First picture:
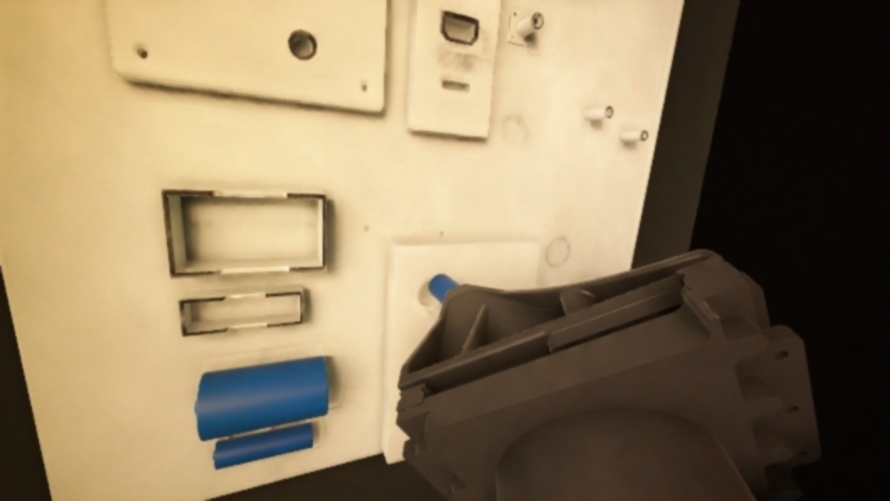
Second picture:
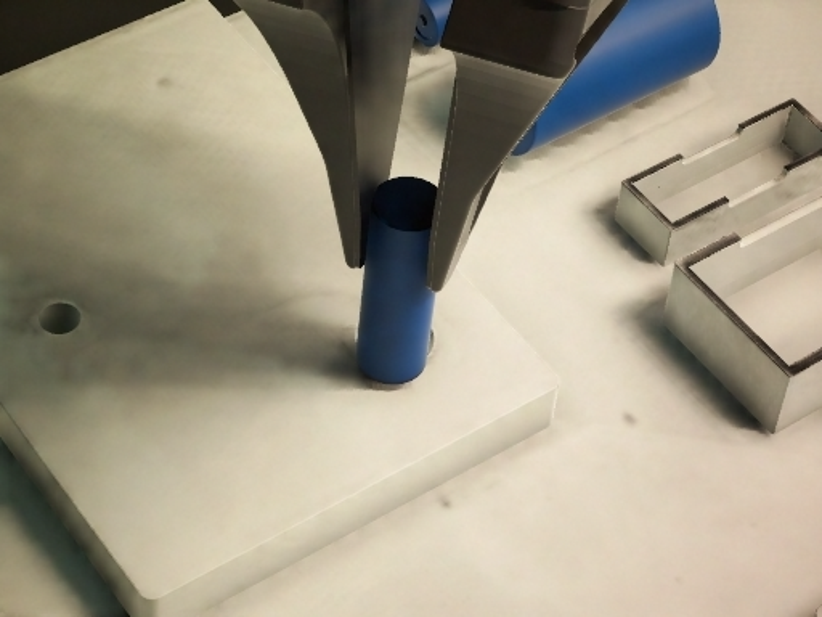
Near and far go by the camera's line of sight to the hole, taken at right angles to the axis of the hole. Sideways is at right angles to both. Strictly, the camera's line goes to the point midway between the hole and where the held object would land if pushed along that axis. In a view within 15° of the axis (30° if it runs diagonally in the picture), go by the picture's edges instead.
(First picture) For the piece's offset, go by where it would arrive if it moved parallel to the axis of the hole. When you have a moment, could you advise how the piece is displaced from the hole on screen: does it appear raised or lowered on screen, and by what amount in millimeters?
Raised, 7.6 mm

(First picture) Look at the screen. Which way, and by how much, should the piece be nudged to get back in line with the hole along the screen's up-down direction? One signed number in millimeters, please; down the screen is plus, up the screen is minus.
+7.6 mm
